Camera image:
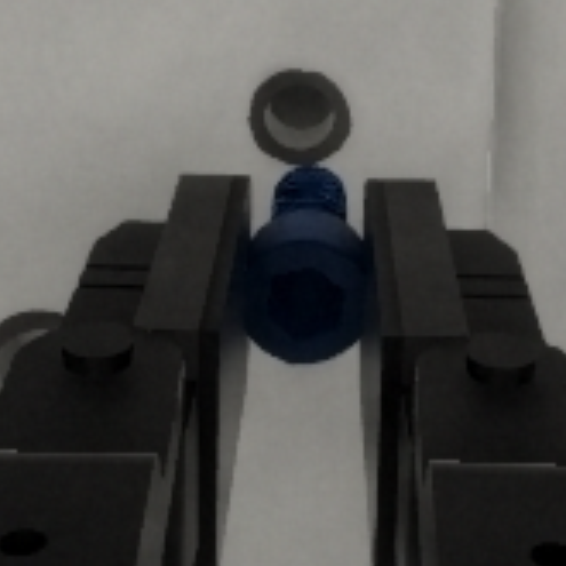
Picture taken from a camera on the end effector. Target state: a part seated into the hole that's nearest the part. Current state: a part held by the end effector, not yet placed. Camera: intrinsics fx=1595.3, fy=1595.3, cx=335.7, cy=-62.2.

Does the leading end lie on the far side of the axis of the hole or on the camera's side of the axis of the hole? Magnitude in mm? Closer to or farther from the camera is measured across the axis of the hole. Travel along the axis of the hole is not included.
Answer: 2.0 mm to the far side
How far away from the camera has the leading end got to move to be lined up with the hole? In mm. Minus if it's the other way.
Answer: -2.0
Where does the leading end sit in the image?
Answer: (309, 198)
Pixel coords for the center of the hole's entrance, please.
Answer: (299, 118)
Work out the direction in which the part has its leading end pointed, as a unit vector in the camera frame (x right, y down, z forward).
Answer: [0.00, -0.19, 0.98]
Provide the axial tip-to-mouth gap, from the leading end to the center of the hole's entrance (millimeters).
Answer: 24.8
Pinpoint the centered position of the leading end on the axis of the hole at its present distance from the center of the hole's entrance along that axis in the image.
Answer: (294, 179)
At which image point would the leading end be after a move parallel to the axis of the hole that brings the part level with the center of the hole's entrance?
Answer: (313, 134)
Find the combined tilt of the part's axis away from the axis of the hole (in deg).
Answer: 1
